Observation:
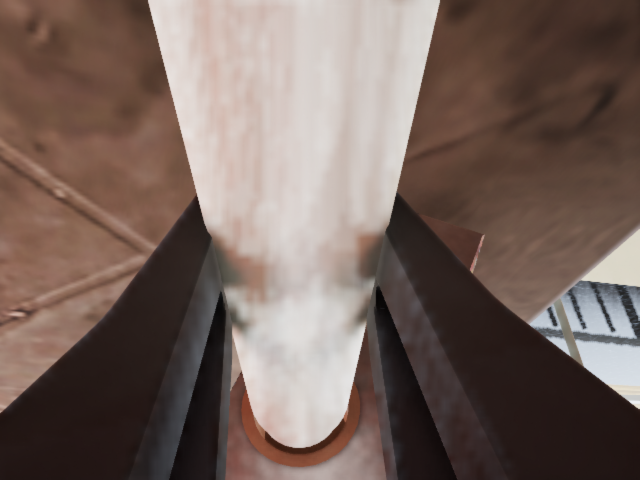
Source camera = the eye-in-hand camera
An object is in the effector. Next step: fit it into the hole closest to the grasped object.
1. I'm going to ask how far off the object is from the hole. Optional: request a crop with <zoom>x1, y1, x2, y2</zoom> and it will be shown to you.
<zoom>110, 90, 500, 480</zoom>
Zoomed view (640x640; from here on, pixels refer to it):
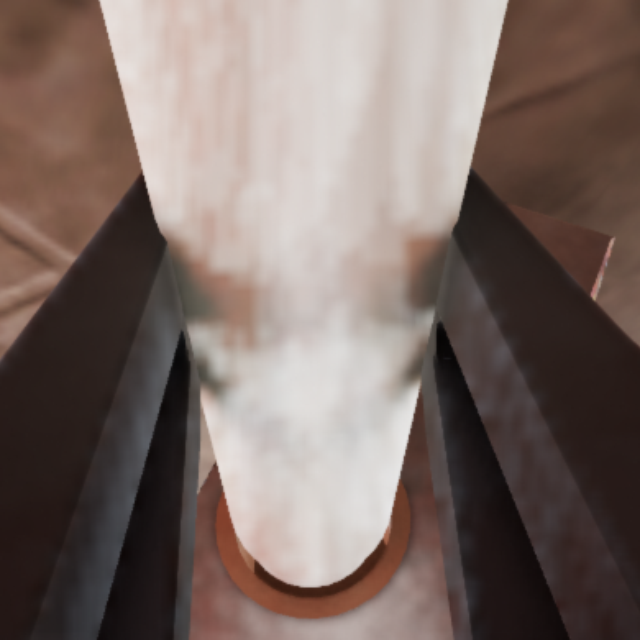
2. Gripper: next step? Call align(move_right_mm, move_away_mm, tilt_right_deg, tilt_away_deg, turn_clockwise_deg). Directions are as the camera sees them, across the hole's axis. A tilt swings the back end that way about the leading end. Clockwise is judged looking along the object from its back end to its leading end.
align(0.3, 3.5, -3, 3, 0)
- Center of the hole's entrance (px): [312, 518]
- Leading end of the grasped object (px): [311, 521]
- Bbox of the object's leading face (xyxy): [245, 458, 376, 589]
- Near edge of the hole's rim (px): [327, 596]
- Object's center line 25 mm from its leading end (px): [310, 458]
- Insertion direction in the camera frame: [0.04, 0.58, 0.81]
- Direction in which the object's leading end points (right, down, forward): [-0.03, 0.55, 0.84]
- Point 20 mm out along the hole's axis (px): [303, 466]
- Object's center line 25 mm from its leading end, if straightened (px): [298, 450]
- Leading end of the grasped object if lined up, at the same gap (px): [309, 498]
